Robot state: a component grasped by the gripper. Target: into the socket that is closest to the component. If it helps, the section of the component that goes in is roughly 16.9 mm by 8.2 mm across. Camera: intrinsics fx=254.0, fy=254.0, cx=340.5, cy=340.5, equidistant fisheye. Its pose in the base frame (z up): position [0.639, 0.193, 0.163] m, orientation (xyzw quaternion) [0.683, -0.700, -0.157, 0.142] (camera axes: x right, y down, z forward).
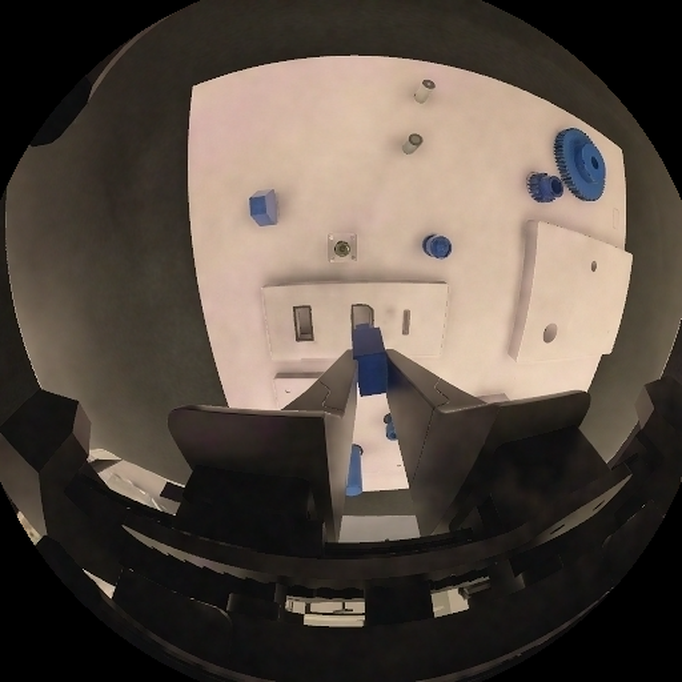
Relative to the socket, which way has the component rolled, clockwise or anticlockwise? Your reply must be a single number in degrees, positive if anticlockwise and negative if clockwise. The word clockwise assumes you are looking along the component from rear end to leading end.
9
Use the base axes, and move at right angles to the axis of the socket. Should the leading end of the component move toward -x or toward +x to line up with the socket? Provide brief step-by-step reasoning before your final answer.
Move to the right ≈ -0.6 mm, along [0.18, -0.98, 0.00]
Move away from the viewer ≈ 6.1 mm, along [-0.98, -0.18, 0.00]
x: -0.6 × 0.18 + 6.1 × -0.98 = -6.1 mm
So: -x
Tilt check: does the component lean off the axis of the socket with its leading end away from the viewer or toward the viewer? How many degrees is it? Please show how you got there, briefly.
Leading end at x=366, y=338
20 mm back along its center line: x=371, y=365
If it were straight, that would be at x=370, y=359
The difference has a component of 6.6 px away from the viewer
At about 2.18 px/mm, that's 6.6 / 2.18 = 3.0 mm
Its rear end leans asin(3.0 / 20) = 9° that way, so its leading end points toward the viewer
So: 9 deg toward
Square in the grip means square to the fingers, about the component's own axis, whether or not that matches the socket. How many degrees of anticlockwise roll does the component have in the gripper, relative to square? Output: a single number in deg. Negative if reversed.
9
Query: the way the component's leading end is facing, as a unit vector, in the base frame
[0.15, 0.01, -0.99]
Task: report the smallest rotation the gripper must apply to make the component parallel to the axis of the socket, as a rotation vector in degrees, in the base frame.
[-1, 9, 0]
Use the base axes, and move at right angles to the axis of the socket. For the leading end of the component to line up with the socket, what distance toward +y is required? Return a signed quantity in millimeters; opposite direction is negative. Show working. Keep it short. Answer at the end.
Move to the right ≈ -0.6 mm, along [0.18, -0.98, 0.00]
Move away from the viewer ≈ 6.1 mm, along [-0.98, -0.18, 0.00]
y: -0.6 × -0.98 + 6.1 × -0.18 = -0.5 mm
So: -0.5
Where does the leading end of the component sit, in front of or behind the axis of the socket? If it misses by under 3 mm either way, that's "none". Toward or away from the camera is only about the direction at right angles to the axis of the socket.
in front
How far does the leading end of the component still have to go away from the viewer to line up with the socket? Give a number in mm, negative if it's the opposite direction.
6.1
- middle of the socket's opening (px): x=362, y=321
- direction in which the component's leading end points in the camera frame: [0.00, -0.55, 0.84]
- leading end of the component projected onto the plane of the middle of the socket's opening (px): x=361, y=312
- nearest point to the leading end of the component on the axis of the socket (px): x=367, y=350
